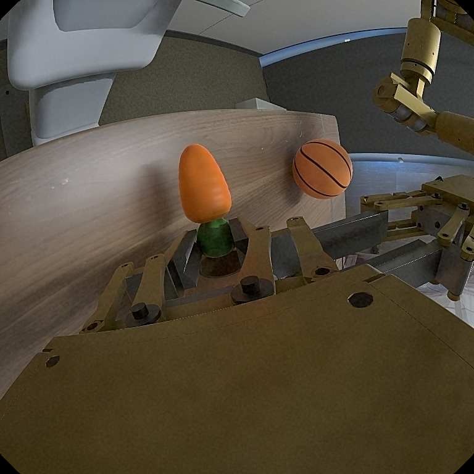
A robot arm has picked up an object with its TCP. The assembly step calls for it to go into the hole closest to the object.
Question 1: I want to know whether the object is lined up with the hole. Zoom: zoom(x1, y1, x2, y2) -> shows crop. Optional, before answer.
zoom(110, 120, 350, 360)
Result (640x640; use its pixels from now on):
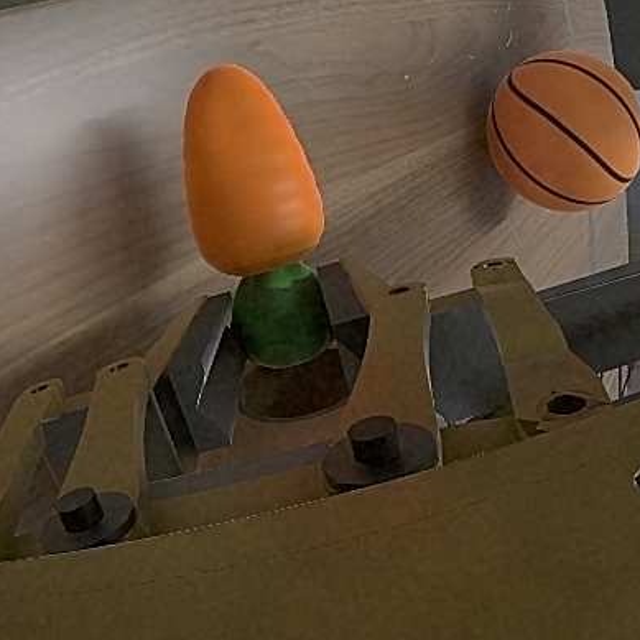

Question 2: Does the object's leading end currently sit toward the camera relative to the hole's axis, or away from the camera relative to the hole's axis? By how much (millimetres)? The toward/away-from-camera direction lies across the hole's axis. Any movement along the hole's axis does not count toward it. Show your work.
Leading end at (296, 362), hole at (302, 380)
Gap along the axis ≈ 2.8 mm
Pushed straight in, it lands at (298, 369)
Its miss has a component of 11.5 px away from the camera
Scale that way ≈ 1.55 px/mm
Offset = 11.5 / 1.55 = 7.4 mm
Answer: Away, 7.4 mm

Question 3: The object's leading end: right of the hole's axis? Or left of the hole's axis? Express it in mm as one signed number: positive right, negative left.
-0.4

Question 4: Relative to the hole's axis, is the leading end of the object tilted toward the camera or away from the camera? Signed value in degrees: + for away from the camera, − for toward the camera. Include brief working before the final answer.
If it were straight, the object would be seen about 63° from end-on
It's seen about 76° from end-on
Its rear end leans 76 - 63 = 13° away from the camera, so its leading end points toward the camera
Answer: -13
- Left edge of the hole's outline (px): (241, 397)
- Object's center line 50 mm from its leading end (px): (254, 205)
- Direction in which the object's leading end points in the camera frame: [0.24, 0.95, 0.18]
